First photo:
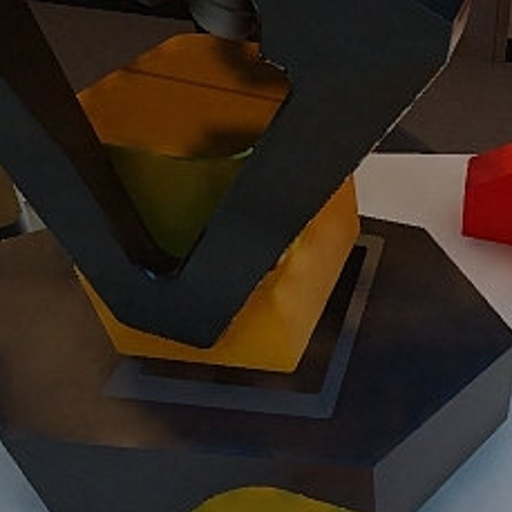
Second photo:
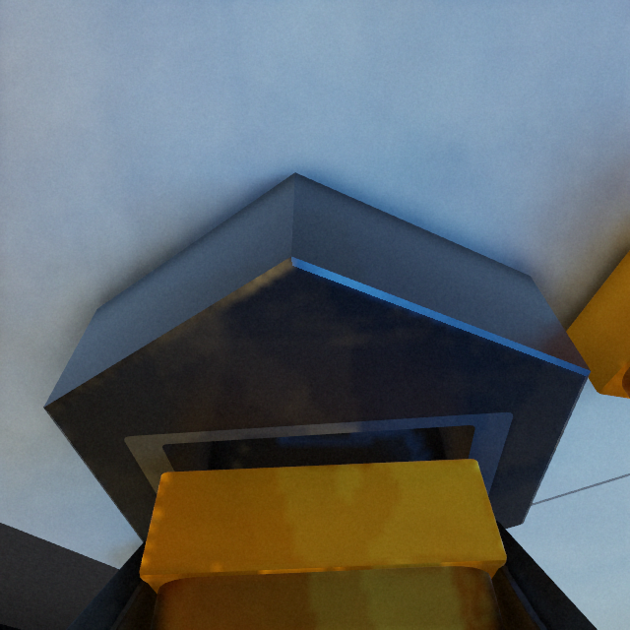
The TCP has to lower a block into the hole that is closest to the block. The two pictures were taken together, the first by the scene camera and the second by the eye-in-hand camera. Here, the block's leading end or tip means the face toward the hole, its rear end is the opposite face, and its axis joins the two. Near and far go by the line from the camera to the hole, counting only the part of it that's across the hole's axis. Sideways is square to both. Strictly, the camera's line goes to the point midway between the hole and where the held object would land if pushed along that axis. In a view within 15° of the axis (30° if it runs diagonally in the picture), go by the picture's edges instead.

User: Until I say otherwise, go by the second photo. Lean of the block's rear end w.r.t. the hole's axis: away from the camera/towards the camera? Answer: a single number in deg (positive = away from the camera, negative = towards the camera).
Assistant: 3
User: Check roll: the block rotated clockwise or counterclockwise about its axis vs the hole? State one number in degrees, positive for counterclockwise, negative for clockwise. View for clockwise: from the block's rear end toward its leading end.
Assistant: -3
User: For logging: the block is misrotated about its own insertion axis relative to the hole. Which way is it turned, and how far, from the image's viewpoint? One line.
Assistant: clockwise 3 degrees
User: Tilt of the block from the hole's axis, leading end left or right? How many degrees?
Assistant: Left, 1°
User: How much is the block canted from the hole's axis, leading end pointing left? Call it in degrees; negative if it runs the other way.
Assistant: 1
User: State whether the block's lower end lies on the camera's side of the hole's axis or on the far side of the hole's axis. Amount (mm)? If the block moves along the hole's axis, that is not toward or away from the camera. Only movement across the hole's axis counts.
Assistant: Far side, 2.3 mm
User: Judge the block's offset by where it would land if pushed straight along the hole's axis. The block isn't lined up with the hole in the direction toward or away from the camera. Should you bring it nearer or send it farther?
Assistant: Nearer
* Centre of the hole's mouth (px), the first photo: x=273, y=299
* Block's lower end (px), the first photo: x=260, y=280
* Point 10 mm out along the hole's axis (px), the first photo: x=266, y=260
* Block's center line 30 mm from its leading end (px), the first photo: x=222, y=142
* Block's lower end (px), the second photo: x=321, y=499
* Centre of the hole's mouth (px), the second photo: x=321, y=477
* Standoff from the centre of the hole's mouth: 4.1 mm
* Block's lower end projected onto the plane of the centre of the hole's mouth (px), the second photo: x=320, y=482
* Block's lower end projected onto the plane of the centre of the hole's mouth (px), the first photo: x=263, y=296
